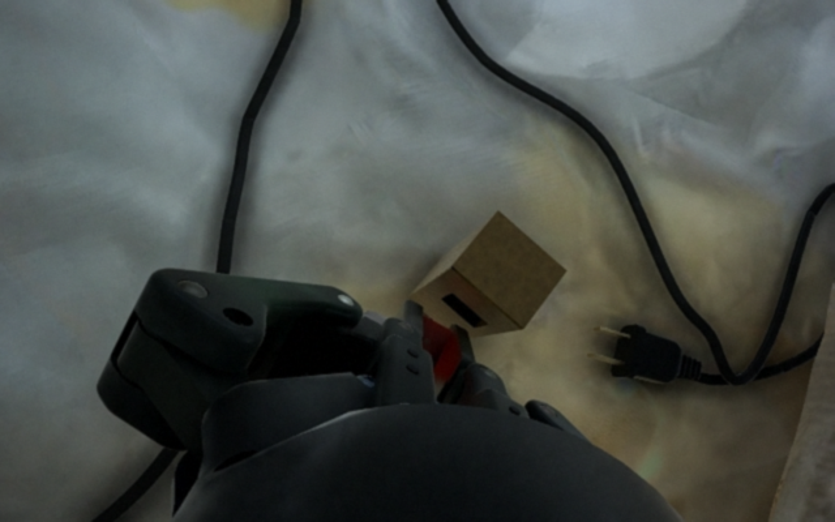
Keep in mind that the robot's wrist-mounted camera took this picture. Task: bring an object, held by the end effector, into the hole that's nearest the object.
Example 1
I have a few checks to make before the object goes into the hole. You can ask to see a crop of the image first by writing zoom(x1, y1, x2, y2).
zoom(370, 260, 510, 400)
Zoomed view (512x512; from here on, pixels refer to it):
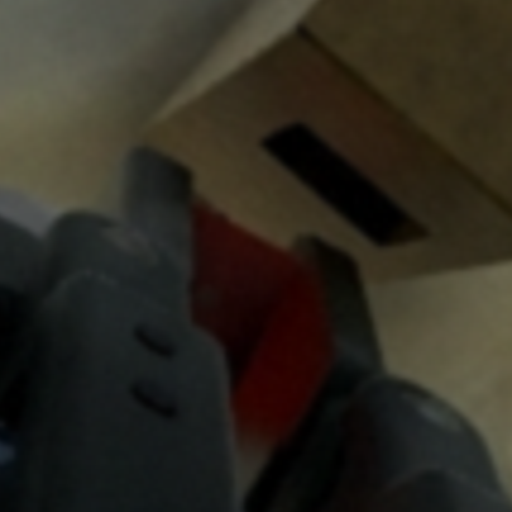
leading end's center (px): (224,233)
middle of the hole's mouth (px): (341,187)
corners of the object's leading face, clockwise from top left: (141,205), (172,185), (314,263), (272,276)
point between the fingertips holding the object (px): (195,281)
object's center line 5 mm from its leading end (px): (203,276)
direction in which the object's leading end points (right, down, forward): [0.45, -0.84, 0.30]
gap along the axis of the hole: 9.8 mm
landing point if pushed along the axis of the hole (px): (283,161)

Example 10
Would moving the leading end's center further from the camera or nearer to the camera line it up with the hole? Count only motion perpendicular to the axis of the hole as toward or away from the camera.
nearer

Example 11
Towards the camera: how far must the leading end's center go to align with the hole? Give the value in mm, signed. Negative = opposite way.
+6.5

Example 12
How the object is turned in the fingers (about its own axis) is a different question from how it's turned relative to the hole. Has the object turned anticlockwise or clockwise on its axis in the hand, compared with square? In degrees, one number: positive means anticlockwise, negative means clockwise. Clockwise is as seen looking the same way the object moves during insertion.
+1

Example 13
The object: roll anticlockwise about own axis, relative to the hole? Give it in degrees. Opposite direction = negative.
+1

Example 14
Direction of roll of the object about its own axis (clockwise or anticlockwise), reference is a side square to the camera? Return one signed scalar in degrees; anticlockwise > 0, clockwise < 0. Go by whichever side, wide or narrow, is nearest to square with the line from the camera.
-9
